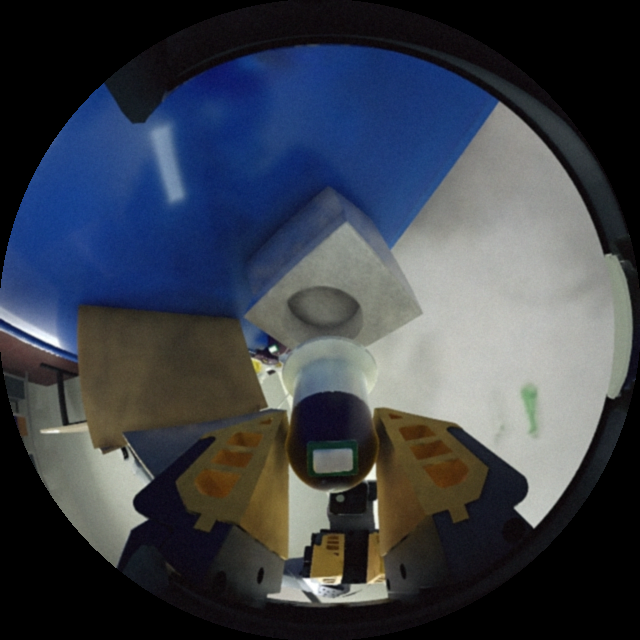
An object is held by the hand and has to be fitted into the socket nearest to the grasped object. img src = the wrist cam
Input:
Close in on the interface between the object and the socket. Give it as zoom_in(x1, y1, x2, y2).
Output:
zoom_in(180, 180, 550, 550)
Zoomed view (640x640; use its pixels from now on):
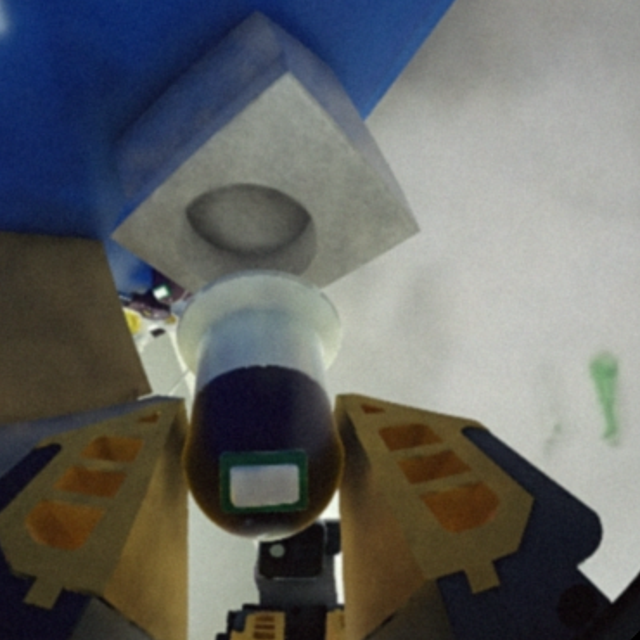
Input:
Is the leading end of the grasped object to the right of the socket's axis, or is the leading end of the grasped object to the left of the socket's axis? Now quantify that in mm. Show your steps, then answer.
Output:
Leading end at (259, 339), socket at (245, 244)
Gap along the axis ≈ 33.5 mm
Pushed straight in, it lands at (261, 260)
Its miss has a component of 16.9 px to the right
Scale that way ≈ 2.87 px/mm
Offset = 16.9 / 2.87 = 5.9 mm
So: Right, 5.9 mm
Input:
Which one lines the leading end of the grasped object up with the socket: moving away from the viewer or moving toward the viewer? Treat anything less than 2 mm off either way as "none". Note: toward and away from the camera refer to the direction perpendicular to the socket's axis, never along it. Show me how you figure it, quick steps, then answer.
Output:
Leading end at (259, 339), socket at (245, 244)
Gap along the axis ≈ 33.5 mm
Pushed straight in, it lands at (261, 260)
Its miss has a component of 15.3 px away from the viewer
Scale that way ≈ 2.09 px/mm
Offset = 15.3 / 2.09 = 7.3 mm
So: Toward
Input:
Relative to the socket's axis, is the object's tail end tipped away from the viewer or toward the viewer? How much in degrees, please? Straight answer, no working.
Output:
Toward, 16°
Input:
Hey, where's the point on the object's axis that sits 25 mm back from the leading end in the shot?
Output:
(261, 403)
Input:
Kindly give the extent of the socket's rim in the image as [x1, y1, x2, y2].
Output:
[174, 183, 317, 292]
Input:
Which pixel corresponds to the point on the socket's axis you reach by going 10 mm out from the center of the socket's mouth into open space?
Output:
(244, 265)
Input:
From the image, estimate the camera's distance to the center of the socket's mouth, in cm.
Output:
13.1 cm
